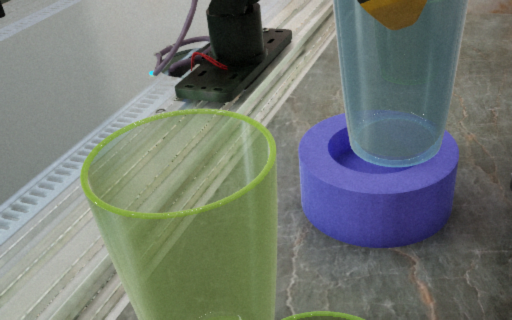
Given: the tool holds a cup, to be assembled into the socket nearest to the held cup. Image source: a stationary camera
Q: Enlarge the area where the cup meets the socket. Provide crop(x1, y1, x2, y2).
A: crop(252, 0, 512, 260)
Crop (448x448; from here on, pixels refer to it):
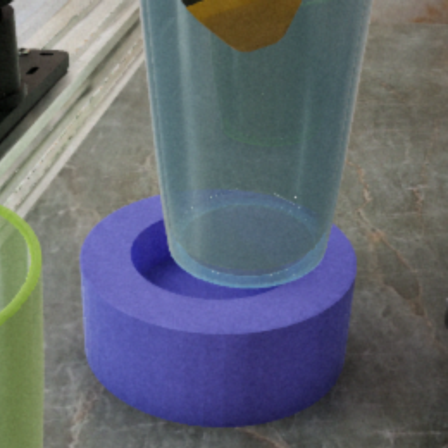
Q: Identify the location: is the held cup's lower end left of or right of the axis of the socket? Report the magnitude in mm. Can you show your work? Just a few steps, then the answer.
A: Bottom at (245, 243), socket at (214, 251)
Gap along the axis ≈ 3.7 mm
Pushed straight in, it lands at (245, 251)
Its miss has a component of 30.9 px right
Scale that way ≈ 2.44 px/mm
Offset = 30.9 / 2.44 = 12.7 mm
Final answer: 12.7 mm right
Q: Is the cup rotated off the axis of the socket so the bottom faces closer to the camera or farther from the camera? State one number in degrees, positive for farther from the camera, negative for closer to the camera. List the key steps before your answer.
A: If it were straight, the cup would be seen about 59° from end-on
It's seen about 55° from end-on
Its rear end leans 59 - 55 = 4° closer to the camera, so its bottom points farther from the camera
Final answer: 4
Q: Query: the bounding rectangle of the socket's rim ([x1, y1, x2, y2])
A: [130, 210, 301, 299]
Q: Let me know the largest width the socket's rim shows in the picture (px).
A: 171
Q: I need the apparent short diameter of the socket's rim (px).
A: 89
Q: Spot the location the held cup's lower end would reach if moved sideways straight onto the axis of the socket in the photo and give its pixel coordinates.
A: (214, 244)
